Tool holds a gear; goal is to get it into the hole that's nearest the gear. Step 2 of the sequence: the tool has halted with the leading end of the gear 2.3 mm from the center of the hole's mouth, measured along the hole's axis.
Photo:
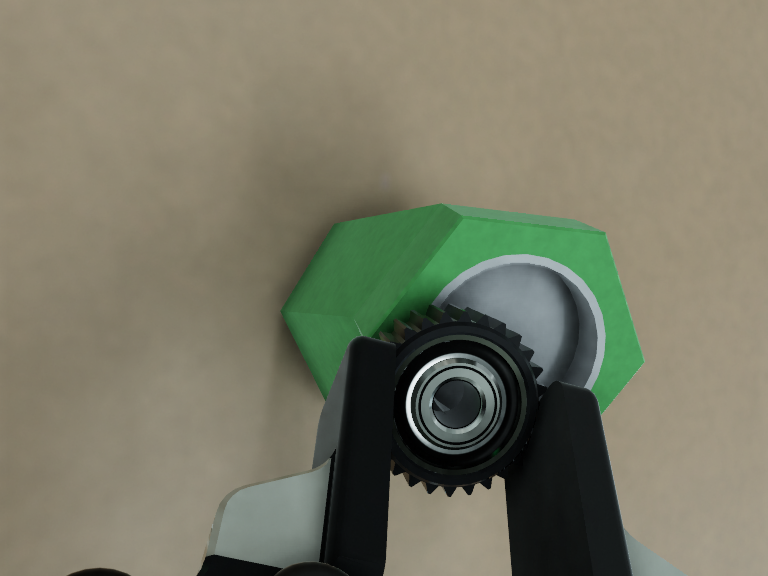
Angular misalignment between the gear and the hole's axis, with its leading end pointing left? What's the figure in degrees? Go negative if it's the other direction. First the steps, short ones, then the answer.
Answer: Leading end at (441, 388)
10 mm back along its center line: (454, 402)
If it were straight, that would be at (458, 413)
The difference has a component of 3.1 px left
At about 6.29 px/mm, that's 3.1 / 6.29 = 0.5 mm
Its rear end leans asin(0.5 / 10) = 3° that way, so its leading end points right
Answer: -3
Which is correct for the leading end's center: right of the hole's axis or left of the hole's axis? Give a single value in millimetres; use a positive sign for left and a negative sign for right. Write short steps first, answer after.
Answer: Leading end at (441, 388), hole at (512, 352)
Gap along the axis ≈ 2.3 mm
Pushed straight in, it lands at (437, 383)
Its miss has a component of 73.7 px left
Scale that way ≈ 5.69 px/mm
Offset = 73.7 / 5.69 = 13.0 mm
Answer: 13.0
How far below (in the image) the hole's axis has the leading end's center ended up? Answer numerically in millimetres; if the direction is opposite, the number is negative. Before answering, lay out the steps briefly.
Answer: Leading end at (441, 388), hole at (512, 352)
Gap along the axis ≈ 2.3 mm
Pushed straight in, it lands at (437, 383)
Its miss has a component of 26.3 px down in the image
Scale that way ≈ 5.55 px/mm
Offset = 26.3 / 5.55 = 4.7 mm
Answer: 4.7
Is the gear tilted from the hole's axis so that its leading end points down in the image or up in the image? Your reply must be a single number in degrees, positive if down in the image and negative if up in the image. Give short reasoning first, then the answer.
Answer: Leading end at (441, 388)
10 mm back along its center line: (454, 402)
If it were straight, that would be at (458, 413)
The difference has a component of 10.4 px up in the image
At about 6.03 px/mm, that's 10.4 / 6.03 = 1.7 mm
Its rear end leans asin(1.7 / 10) = 10° that way, so its leading end points down in the image
Answer: 10
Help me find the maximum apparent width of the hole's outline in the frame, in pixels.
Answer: 183 px
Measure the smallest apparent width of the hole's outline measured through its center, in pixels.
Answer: 163 px
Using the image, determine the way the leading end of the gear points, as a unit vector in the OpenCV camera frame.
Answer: [-0.14, -0.09, 0.99]
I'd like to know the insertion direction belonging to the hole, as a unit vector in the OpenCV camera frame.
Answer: [-0.19, -0.26, 0.95]
